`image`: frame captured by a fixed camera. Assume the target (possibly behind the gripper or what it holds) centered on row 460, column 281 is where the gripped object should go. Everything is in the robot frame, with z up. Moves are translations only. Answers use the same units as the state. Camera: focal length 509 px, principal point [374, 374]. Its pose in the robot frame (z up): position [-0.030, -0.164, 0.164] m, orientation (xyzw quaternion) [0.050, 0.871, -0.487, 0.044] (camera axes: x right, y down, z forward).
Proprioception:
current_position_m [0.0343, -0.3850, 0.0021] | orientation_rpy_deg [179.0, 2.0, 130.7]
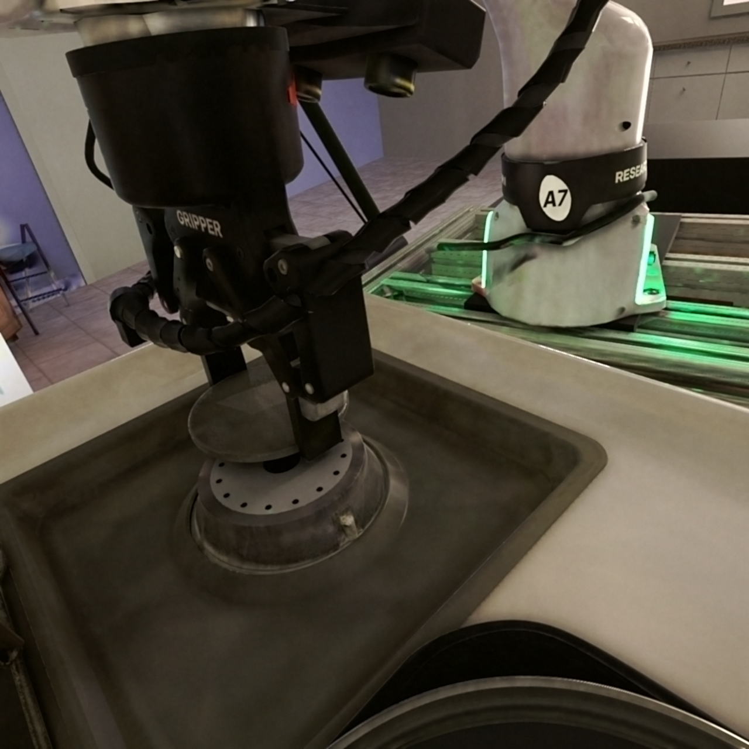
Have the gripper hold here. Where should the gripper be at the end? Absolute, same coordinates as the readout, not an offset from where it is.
[0.0343, -0.3850, 0.0021]
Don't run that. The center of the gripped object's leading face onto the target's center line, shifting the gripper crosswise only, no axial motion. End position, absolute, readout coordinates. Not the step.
[0.0271, -0.3541, 0.0021]
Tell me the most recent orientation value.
[179.0, 2.0, 130.7]
